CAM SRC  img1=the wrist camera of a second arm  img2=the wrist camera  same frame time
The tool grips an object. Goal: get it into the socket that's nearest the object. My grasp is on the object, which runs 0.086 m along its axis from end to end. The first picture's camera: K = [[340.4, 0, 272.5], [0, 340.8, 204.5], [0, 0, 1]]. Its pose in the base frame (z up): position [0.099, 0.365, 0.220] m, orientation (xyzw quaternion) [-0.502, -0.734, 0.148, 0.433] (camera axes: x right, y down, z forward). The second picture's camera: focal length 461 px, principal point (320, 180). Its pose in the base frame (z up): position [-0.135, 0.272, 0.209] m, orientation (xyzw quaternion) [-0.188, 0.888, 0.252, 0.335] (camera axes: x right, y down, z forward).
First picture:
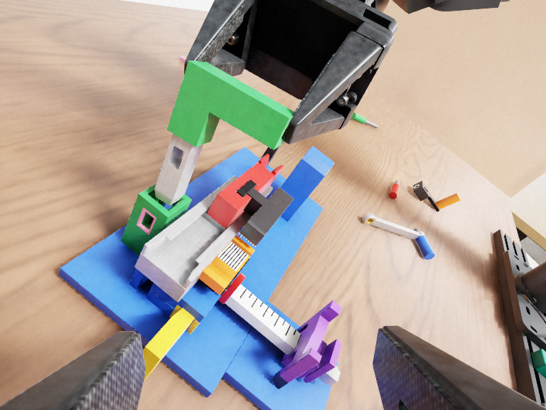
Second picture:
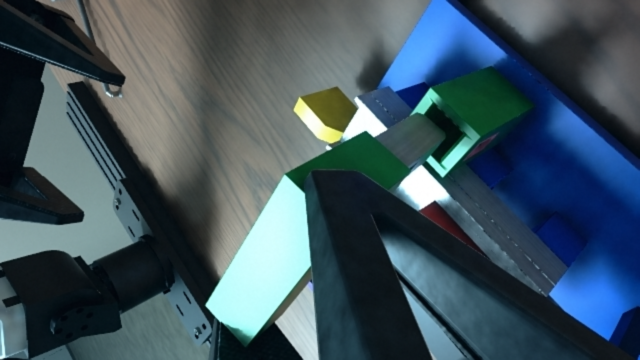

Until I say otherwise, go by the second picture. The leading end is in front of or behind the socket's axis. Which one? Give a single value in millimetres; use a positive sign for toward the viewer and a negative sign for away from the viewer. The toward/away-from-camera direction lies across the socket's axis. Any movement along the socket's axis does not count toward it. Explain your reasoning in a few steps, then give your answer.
The second picture: leading end at (426, 133), socket at (436, 133)
The first picture: leading end at (167, 198), socket at (166, 196)
Let g be the gap along the axis, d the offset away from the second picture's camera, and s the offset downward in the second picture
s ≈ -1.7 mm
In the second picture it looks 3.5 mm out along the axis: 0.56 g + 0.83 d + 0.01 s = 3.5
In the first picture it looks -1.0 mm out along the axis: 0.73 g - 0.48 d + 0.49 s = -1.0
Solving: g = 1.8 mm, d = 3.0 mm
So: -3.0
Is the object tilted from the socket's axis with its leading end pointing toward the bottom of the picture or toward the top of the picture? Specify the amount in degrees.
4 degrees up
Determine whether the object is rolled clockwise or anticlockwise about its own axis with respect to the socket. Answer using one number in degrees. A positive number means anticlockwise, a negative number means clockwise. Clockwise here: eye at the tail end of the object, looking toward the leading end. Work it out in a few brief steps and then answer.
Across its leading end, its midline runs from (414, 124) to (437, 143)
Matched to the socket, that would run from (414, 123) to (437, 144)
So it's rolled about 1° anticlockwise
So: 1
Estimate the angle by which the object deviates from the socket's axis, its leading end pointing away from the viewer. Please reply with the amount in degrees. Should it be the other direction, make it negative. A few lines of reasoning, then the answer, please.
Leading end at (426, 133)
50 mm back along its center line: (364, 177)
If it were straight, that would be at (338, 175)
The difference has a component of 20.6 px toward the viewer
At about 2.31 px/mm, that's 20.6 / 2.31 = 8.9 mm
Its tail end leans asin(8.9 / 50) = 10° that way, so its leading end points away from the viewer
So: 10
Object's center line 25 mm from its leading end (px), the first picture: (178, 166)
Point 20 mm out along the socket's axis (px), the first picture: (176, 175)
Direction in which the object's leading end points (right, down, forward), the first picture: [-0.42, 0.79, 0.45]
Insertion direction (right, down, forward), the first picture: [-0.49, 0.65, 0.58]
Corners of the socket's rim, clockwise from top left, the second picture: (433, 103), (465, 134), (439, 163), (410, 133)
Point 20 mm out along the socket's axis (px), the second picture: (406, 148)
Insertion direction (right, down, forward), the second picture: [0.69, -0.32, 0.65]
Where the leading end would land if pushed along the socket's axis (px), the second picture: (428, 132)
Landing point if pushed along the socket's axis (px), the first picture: (166, 200)
